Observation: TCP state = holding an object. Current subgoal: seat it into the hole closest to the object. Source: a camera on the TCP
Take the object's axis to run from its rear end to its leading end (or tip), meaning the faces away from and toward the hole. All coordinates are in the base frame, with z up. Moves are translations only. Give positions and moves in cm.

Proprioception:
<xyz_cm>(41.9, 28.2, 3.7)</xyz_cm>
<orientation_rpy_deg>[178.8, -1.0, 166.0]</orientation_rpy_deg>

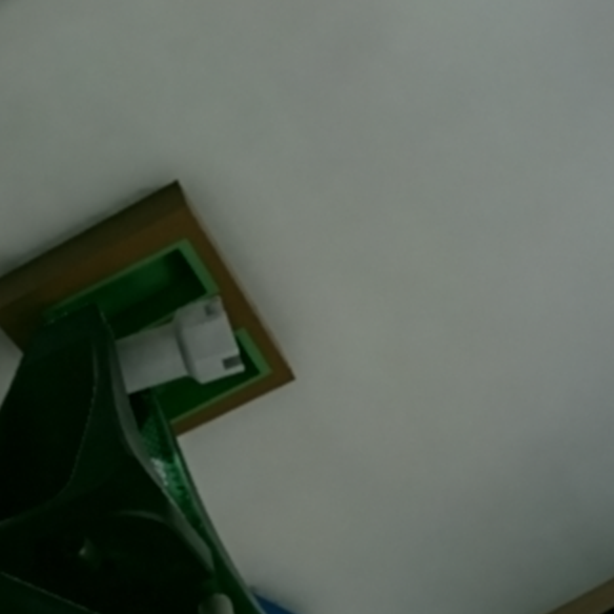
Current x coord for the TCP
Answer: 41.9 cm

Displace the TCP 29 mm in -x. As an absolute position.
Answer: (39.0, 28.2, 3.7)
